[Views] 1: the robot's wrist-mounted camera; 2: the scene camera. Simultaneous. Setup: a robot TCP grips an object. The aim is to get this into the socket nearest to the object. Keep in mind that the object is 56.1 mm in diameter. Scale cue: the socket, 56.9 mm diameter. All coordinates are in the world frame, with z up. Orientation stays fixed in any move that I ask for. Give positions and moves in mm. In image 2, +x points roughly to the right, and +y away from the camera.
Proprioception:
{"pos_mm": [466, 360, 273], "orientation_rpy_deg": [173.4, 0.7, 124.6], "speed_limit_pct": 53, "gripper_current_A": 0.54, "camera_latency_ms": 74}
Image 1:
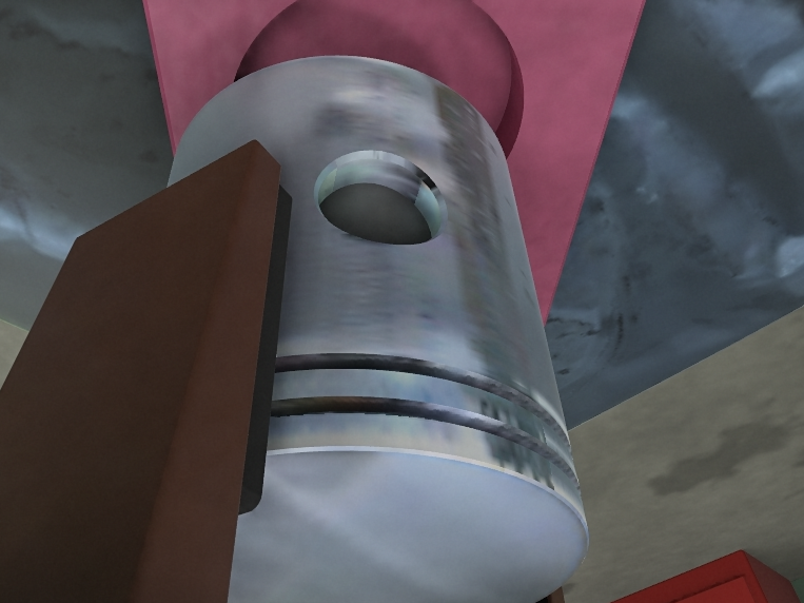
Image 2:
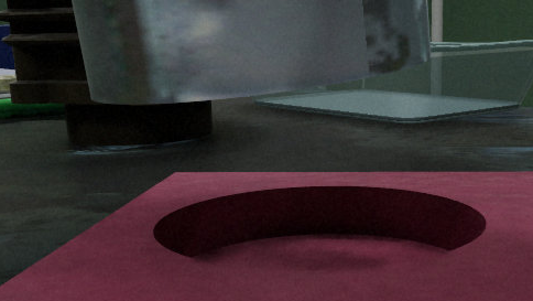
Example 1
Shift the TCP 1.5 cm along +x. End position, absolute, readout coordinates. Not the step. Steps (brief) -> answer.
Now at [466, 360, 273]
Move by [15, 0, 0]
x: 466 + 15 = 481
y: 360 + 0 = 360
z: 273 + 0 = 273
=> [481, 360, 273]
